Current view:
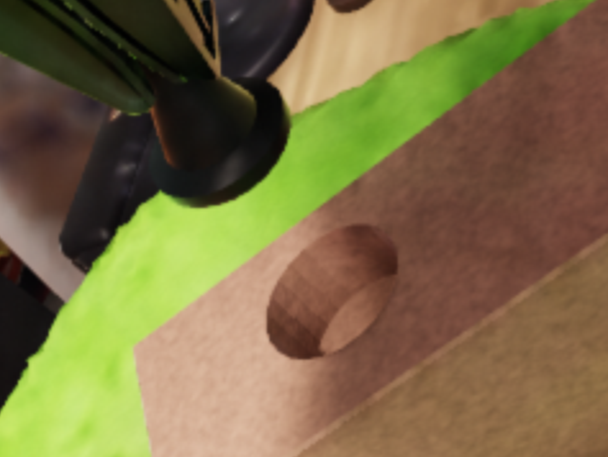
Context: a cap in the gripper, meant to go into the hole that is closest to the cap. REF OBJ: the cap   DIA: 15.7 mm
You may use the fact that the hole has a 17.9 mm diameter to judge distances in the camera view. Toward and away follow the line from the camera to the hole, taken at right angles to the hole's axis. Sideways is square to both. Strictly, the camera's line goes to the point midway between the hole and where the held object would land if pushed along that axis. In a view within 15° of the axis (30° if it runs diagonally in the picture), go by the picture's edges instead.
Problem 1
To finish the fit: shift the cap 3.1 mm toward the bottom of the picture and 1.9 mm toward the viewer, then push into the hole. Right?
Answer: Not yet. Tilt the cap's rear end 5.7 degrees toward the bottom of the picture and 6.9 degrees away from the viewer, pivoting on its leading end. Then make that move, and push it straight in.

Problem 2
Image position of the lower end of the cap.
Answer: (228, 152)

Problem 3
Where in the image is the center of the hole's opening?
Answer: (329, 290)

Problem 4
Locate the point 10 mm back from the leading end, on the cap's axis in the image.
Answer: (177, 87)

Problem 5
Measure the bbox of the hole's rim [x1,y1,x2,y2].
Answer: [265, 224, 398, 359]

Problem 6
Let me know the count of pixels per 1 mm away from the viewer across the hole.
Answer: 5.6

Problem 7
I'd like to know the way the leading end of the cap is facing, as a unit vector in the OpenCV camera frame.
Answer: [0.47, 0.55, 0.69]

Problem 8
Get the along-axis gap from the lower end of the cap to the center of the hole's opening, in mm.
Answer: 20.7 mm

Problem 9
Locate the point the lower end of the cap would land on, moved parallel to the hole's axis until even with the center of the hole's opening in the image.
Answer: (341, 263)
